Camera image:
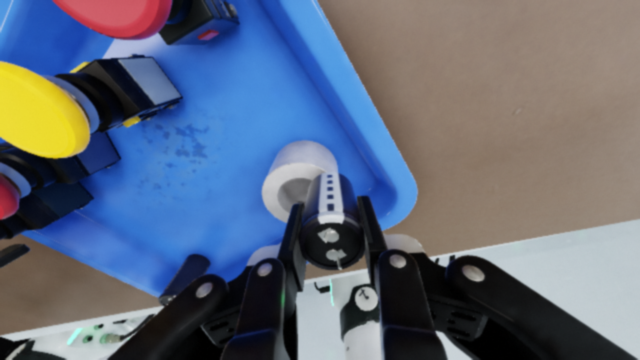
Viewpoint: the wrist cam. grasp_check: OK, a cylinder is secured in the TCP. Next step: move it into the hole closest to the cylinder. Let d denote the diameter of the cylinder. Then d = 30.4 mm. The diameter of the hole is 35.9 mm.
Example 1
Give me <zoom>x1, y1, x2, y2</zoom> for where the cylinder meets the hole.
<zoom>210, 80, 440, 310</zoom>
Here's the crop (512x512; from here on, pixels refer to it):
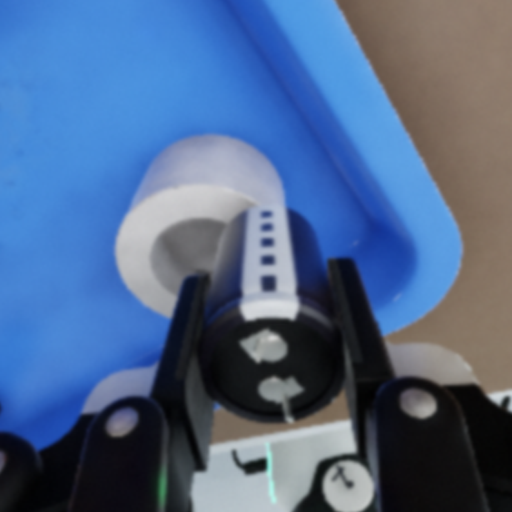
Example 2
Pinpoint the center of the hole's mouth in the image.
(203, 263)
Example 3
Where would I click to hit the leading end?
(268, 250)
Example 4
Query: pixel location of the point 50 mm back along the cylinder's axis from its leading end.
(272, 362)
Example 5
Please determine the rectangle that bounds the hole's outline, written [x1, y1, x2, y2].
[149, 217, 256, 303]
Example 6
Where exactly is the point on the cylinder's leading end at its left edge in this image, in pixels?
(218, 246)
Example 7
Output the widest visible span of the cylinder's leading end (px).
100 px
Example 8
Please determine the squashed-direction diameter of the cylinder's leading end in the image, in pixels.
89 px
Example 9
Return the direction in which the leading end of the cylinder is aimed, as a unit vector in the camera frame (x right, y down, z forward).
[0.04, -0.39, 0.92]
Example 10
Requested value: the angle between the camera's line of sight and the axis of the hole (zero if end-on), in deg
38 deg
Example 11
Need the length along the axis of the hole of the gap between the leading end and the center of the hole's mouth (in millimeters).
8.3 mm
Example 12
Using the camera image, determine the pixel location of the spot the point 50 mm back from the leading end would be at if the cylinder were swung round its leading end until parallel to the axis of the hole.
(275, 391)
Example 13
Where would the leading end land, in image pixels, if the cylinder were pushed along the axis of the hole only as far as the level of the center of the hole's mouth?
(267, 235)
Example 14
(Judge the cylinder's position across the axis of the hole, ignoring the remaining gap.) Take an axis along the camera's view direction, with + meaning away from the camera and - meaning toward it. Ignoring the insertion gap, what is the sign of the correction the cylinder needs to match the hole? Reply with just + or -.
+
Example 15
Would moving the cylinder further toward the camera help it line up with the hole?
No
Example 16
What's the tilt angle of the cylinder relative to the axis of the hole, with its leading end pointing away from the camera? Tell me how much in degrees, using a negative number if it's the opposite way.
9
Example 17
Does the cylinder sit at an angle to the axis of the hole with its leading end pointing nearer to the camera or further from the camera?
Further
